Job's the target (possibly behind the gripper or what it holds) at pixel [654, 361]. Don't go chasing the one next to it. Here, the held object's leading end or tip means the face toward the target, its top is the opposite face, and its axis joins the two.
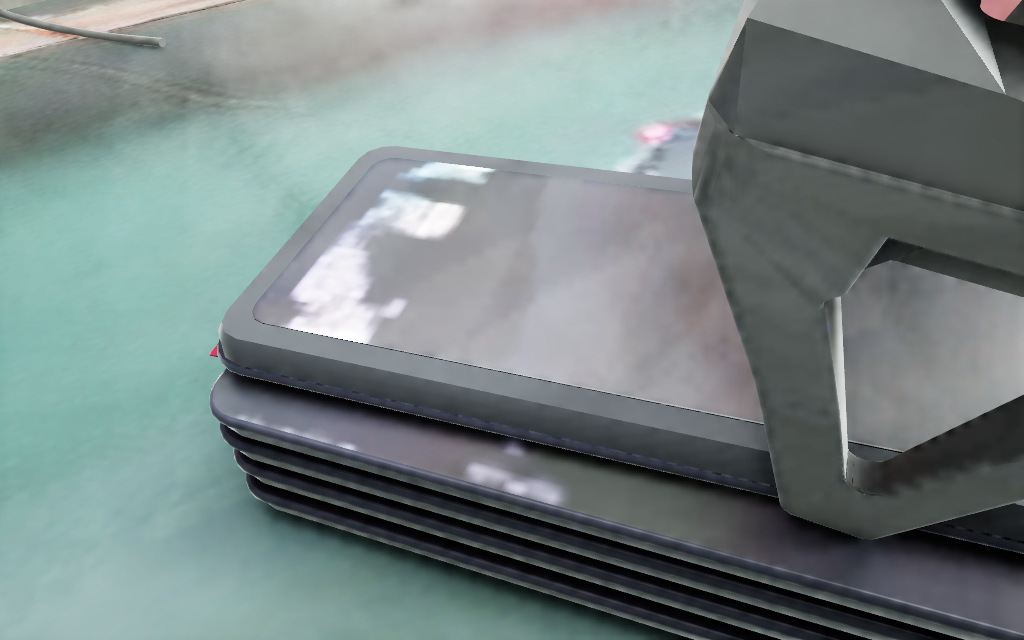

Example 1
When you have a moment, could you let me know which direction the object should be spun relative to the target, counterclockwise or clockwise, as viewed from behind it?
Clockwise

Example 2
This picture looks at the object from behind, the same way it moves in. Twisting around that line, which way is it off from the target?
Counterclockwise.

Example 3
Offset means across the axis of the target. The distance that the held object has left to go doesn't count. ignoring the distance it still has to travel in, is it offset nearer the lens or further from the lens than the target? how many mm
further from the lens, 11.2 mm

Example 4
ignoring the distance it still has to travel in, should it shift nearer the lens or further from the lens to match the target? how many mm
nearer the lens, 11.2 mm
